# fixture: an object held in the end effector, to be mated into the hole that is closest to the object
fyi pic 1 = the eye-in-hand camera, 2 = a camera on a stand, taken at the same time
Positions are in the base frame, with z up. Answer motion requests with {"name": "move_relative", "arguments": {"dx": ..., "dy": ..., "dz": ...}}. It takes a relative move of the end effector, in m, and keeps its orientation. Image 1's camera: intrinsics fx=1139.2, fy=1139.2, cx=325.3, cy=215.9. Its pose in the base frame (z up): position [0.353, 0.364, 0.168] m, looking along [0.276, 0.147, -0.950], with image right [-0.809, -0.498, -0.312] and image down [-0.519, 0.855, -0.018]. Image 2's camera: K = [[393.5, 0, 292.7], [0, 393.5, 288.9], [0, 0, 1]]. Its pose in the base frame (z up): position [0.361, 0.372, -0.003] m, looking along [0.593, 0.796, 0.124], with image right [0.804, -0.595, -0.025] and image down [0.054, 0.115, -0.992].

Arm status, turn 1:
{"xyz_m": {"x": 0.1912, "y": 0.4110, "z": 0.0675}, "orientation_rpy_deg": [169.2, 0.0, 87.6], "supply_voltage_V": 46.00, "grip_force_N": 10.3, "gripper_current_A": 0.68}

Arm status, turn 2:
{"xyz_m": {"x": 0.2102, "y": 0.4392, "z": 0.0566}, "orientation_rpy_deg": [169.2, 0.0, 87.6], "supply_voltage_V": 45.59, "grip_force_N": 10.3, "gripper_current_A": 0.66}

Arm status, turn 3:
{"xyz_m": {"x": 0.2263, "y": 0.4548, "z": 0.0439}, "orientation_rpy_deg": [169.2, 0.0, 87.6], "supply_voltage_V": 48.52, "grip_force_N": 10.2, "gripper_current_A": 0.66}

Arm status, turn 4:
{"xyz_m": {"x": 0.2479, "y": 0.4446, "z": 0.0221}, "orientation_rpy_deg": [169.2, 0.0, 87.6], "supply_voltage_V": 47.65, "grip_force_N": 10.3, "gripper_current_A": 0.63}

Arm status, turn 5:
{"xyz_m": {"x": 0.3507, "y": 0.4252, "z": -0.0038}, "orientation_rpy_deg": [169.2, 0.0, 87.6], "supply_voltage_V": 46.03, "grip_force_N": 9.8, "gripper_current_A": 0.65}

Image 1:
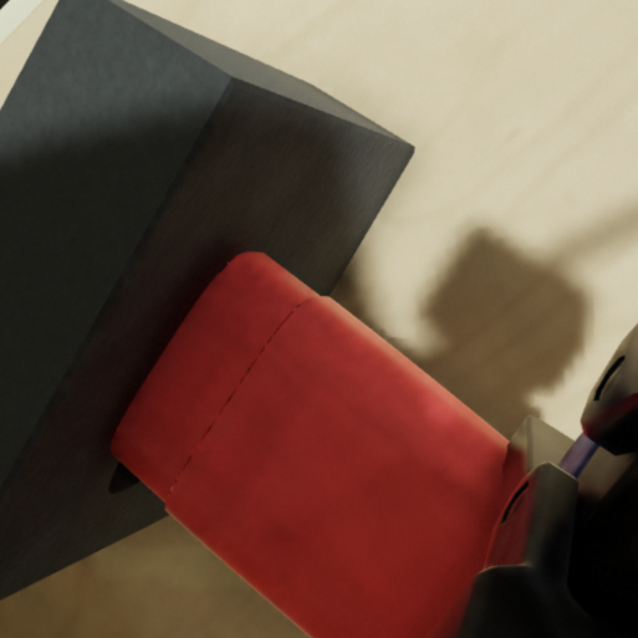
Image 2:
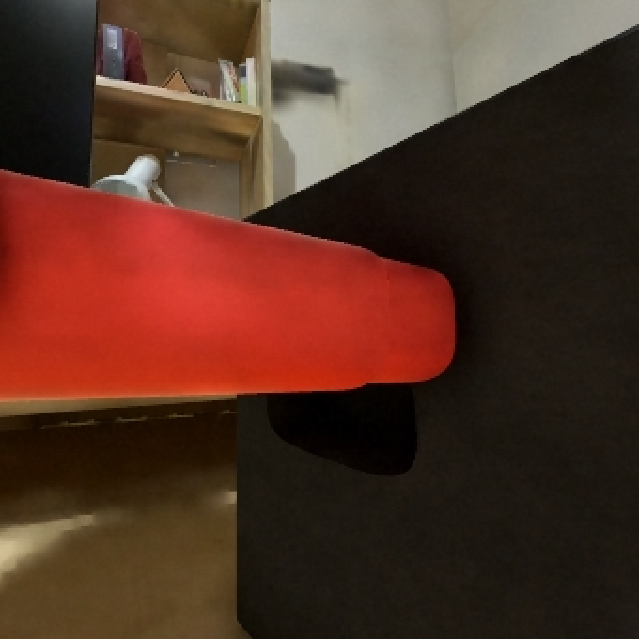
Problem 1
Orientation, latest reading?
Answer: [169.2, 0.0, 87.6]
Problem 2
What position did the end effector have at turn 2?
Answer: {"x": 0.2102, "y": 0.4392, "z": 0.0566}
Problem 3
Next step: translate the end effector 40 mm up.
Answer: {"name": "move_relative", "arguments": {"dx": 0.0000, "dy": 0.0000, "dz": 0.0400}}
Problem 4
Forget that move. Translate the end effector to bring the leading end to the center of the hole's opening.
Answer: {"name": "move_relative", "arguments": {"dx": 0.0026, "dy": 0.0118, "dz": -0.0154}}
